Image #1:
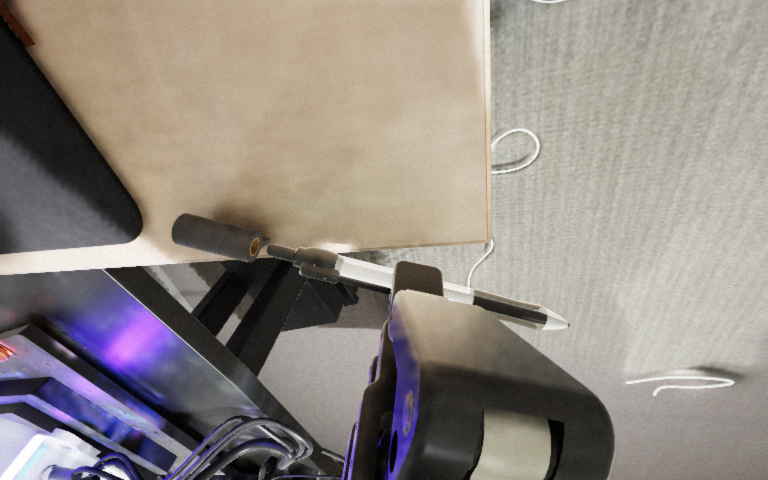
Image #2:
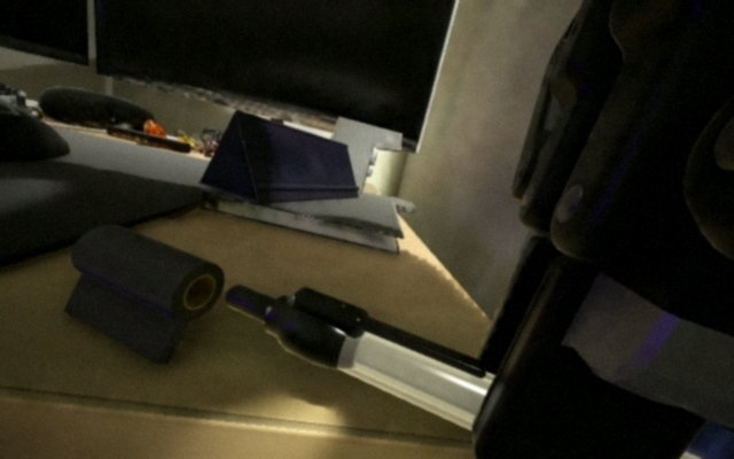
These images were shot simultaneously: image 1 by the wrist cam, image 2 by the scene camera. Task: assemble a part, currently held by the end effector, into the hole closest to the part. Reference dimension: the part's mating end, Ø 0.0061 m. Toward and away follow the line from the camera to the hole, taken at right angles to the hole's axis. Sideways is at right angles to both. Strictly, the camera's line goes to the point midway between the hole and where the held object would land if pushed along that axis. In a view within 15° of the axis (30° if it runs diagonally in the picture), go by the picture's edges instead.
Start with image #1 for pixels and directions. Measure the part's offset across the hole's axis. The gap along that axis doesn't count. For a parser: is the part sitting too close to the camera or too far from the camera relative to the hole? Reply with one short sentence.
It is too close to the camera.
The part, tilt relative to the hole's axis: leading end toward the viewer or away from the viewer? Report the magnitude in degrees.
0°
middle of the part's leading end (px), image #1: (268, 249)
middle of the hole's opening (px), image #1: (254, 246)
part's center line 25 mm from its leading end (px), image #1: (320, 262)
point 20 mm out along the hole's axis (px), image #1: (295, 257)
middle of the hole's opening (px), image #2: (200, 292)
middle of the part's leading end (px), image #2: (231, 293)
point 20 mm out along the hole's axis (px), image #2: (265, 320)
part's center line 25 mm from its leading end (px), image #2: (317, 331)
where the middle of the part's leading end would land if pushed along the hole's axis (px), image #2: (208, 283)
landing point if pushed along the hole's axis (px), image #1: (252, 245)
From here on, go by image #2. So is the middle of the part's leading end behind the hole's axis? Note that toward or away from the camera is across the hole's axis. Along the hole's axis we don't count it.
yes
